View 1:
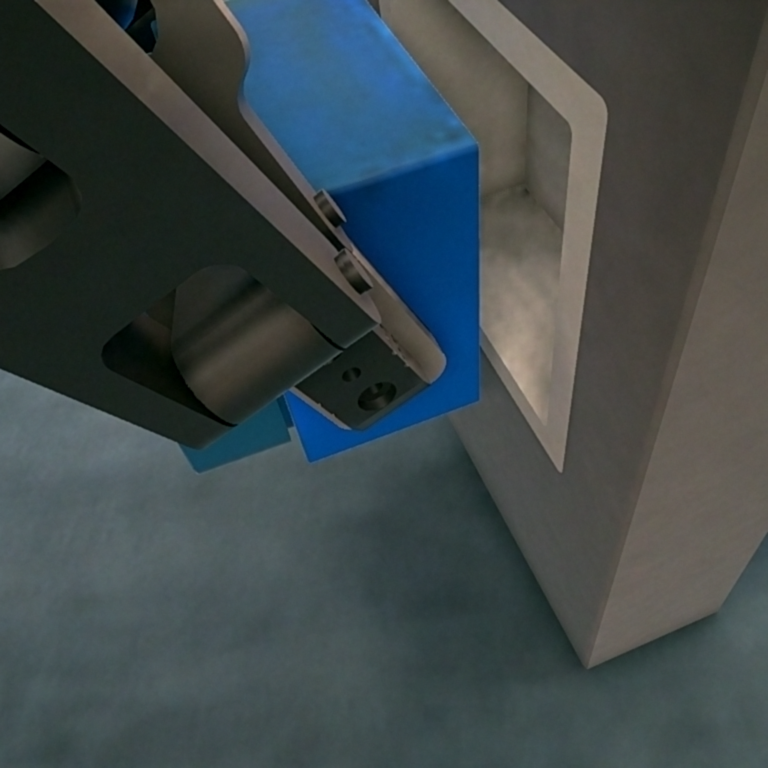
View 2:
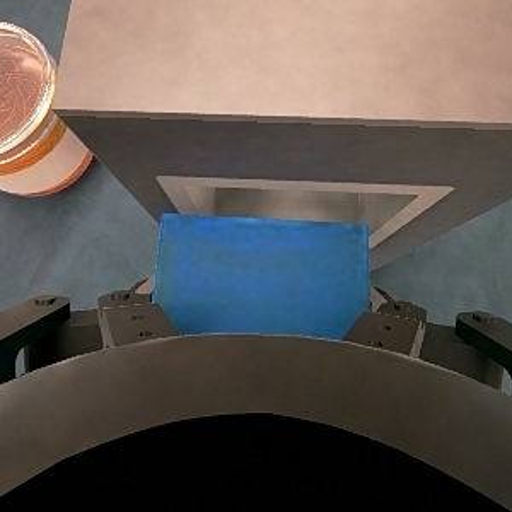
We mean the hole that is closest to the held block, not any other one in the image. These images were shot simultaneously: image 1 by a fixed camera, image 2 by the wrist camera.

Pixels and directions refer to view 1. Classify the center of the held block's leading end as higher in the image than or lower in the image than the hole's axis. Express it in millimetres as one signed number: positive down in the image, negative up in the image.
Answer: -3
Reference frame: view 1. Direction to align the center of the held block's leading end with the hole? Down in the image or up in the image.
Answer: down
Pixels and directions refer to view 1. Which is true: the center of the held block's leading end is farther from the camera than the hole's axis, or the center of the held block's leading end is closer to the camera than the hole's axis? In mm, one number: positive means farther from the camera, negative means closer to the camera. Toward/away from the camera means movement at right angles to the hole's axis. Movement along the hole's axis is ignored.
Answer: 11
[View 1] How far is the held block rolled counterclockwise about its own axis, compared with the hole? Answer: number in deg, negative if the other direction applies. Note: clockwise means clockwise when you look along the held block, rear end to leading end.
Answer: -1
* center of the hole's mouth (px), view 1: x=467, y=192
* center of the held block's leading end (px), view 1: x=413, y=194
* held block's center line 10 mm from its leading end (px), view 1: x=365, y=209
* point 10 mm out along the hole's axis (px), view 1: x=417, y=209
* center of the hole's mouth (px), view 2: x=290, y=221
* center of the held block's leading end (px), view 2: x=262, y=242
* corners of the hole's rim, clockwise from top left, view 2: x=184, y=185, x=420, y=194, x=359, y=244, x=210, y=238
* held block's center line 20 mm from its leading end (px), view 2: x=259, y=296
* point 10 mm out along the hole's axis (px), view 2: x=290, y=248
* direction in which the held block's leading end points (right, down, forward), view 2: [0.06, -0.96, 0.26]
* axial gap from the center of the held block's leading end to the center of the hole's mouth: 7 mm
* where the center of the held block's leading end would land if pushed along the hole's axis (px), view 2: x=262, y=223
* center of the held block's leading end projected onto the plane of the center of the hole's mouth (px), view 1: x=446, y=182
